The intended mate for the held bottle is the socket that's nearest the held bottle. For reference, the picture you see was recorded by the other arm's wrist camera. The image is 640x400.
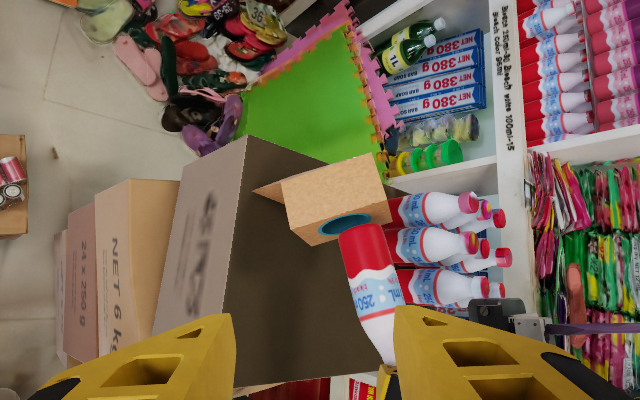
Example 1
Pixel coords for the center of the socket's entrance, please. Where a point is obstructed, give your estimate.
(344, 224)
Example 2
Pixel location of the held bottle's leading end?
(359, 230)
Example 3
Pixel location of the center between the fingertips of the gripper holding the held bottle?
(391, 366)
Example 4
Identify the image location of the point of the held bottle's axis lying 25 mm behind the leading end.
(365, 254)
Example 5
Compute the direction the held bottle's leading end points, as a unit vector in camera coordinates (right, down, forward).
[-0.22, -0.90, 0.38]
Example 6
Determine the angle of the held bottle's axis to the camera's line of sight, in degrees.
74.1
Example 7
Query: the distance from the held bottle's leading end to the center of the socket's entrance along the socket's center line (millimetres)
7.8
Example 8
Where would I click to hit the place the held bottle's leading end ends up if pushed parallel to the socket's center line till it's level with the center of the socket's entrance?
(357, 223)
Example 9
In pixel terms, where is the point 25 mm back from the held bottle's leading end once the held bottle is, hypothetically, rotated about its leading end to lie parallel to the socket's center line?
(366, 254)
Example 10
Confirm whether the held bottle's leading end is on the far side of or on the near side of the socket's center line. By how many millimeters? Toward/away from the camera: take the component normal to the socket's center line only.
Unclear from this view: probably between 4.0 mm to the near side and 10.0 mm to the far side. I'd look again from closer, or from another side.
